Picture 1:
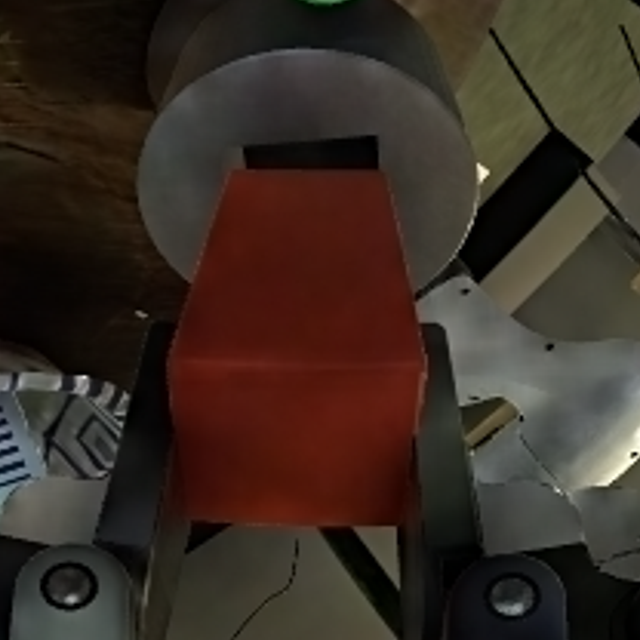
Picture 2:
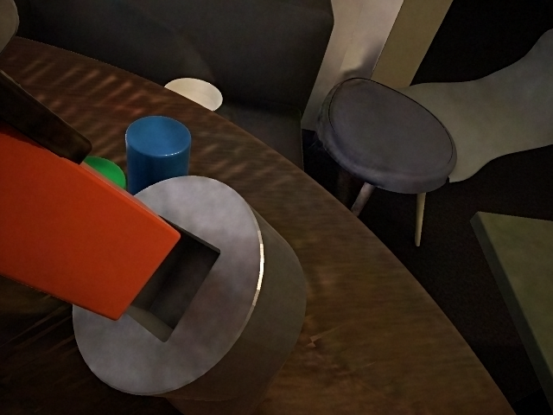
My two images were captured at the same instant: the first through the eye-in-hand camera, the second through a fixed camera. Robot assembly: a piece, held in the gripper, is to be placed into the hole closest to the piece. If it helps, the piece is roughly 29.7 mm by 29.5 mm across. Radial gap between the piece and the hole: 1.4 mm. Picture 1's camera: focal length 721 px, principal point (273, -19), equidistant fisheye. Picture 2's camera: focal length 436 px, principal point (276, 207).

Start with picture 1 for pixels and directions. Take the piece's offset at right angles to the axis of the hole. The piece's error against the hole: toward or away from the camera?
Toward
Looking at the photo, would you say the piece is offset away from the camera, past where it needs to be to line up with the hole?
No
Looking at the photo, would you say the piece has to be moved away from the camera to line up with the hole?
Yes
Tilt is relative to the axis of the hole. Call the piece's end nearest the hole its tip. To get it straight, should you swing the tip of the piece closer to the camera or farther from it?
closer
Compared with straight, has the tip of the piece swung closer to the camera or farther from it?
farther
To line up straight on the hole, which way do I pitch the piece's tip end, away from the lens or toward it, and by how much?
Toward the lens, 12°
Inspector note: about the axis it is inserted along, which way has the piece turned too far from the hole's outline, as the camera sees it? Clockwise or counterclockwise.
clockwise
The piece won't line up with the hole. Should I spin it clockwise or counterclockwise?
Spin it 6° counterclockwise.
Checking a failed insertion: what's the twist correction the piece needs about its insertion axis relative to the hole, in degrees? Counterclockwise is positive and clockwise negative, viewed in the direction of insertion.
6°
